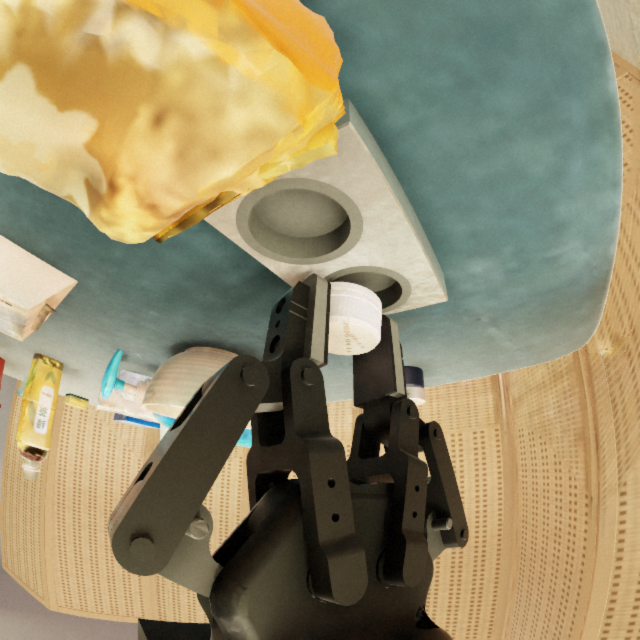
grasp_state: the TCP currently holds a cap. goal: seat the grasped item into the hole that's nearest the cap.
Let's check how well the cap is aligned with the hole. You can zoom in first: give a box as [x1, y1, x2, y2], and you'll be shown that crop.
[250, 210, 460, 420]
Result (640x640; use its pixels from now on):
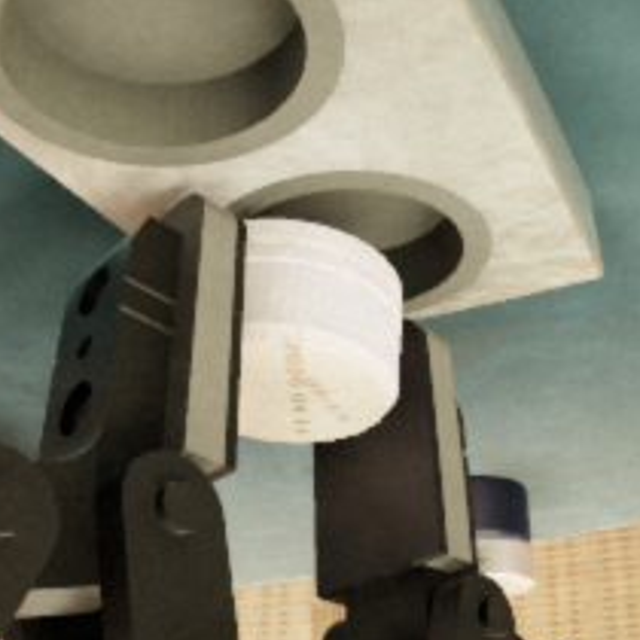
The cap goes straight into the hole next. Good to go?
No. Swing the cap's rear end 5 degrees right and 4 degrees away from the camera, pivoting on its leading end. Shift the cap 8.9 mm right. Then slide it straight in.
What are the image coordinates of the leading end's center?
[285, 288]
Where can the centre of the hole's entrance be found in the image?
[346, 256]
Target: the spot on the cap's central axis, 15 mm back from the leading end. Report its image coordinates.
[274, 382]
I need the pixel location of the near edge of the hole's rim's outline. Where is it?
[349, 188]
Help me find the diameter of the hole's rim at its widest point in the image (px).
235 px
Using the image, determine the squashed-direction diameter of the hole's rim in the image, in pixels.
121 px
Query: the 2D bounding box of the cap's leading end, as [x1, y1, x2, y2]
[169, 217, 401, 346]
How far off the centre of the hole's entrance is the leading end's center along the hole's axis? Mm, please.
5.3 mm
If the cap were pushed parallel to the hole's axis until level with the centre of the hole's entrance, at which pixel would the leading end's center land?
[285, 255]
